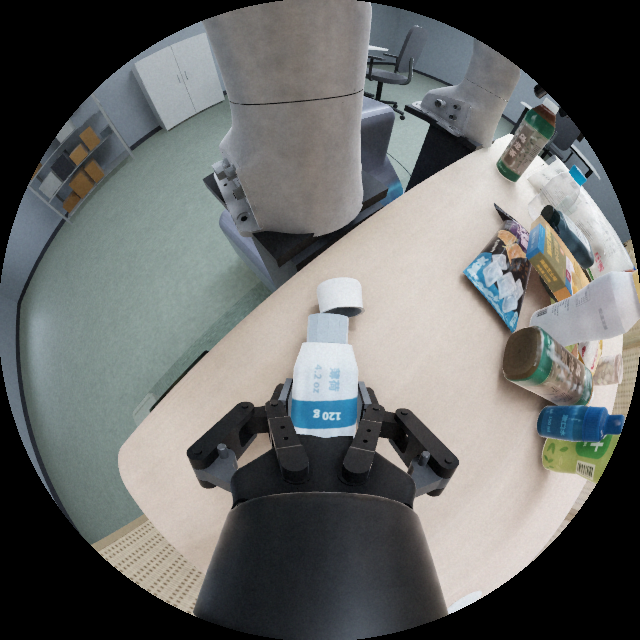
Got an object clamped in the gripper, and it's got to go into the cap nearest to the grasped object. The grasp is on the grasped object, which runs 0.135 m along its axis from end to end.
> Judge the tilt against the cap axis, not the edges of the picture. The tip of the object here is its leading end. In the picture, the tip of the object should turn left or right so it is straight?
left
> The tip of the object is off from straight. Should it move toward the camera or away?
away
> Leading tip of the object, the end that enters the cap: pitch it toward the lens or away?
Away
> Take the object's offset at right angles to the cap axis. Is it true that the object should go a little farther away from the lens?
Yes
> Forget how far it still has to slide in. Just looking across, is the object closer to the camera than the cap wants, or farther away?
closer
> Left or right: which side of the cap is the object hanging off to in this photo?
left
